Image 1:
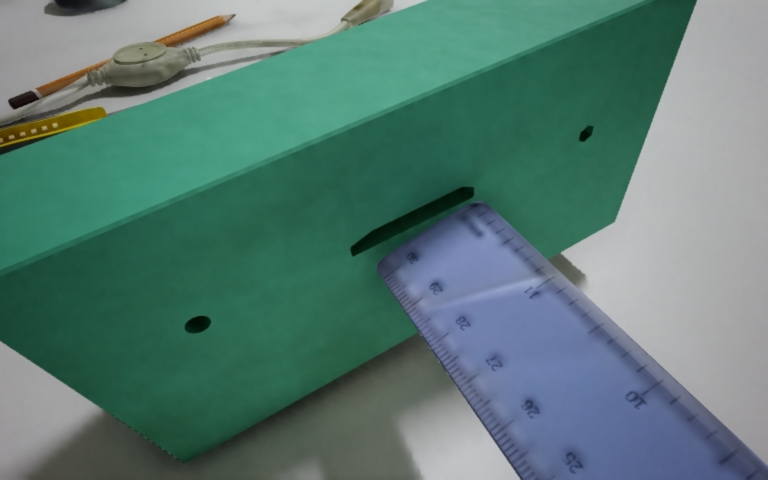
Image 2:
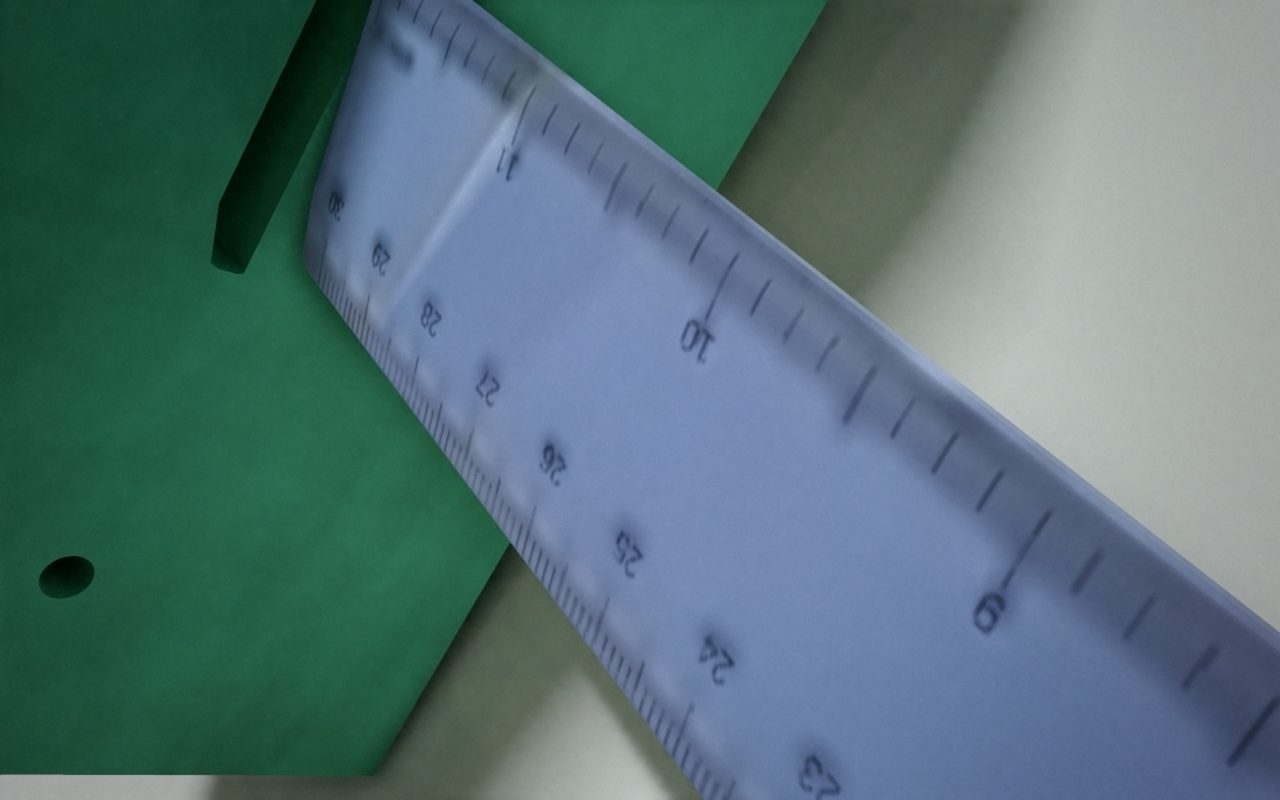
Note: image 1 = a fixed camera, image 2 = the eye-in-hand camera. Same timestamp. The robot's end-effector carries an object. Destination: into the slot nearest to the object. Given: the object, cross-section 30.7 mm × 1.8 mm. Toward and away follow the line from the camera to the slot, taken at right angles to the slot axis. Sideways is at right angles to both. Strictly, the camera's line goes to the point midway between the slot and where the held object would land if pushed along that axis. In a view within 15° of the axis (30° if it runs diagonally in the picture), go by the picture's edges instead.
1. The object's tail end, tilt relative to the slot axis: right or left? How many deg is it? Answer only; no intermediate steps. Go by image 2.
Left, 1°
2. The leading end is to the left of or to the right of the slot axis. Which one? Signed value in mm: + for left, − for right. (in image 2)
-2.5
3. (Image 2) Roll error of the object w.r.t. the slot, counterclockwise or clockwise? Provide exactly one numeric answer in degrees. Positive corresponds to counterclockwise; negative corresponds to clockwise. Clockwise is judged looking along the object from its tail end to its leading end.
11
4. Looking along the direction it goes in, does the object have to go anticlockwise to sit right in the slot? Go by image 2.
No
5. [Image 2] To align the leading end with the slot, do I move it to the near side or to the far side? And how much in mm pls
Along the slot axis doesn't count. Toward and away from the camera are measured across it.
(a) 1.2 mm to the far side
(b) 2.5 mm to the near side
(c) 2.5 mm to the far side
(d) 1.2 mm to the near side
b
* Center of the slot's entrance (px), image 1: (414, 218)
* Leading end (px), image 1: (425, 230)
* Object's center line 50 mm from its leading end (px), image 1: (577, 406)
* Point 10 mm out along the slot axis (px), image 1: (437, 244)
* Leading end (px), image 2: (343, 112)
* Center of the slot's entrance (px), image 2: (297, 104)
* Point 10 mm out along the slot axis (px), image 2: (340, 150)
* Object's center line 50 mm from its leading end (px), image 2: (625, 412)
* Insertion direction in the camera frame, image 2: [-0.53, -0.52, 0.67]
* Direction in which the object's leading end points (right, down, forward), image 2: [-0.51, -0.53, 0.67]
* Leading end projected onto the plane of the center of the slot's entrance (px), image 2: (334, 103)
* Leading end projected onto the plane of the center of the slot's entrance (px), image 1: (420, 225)
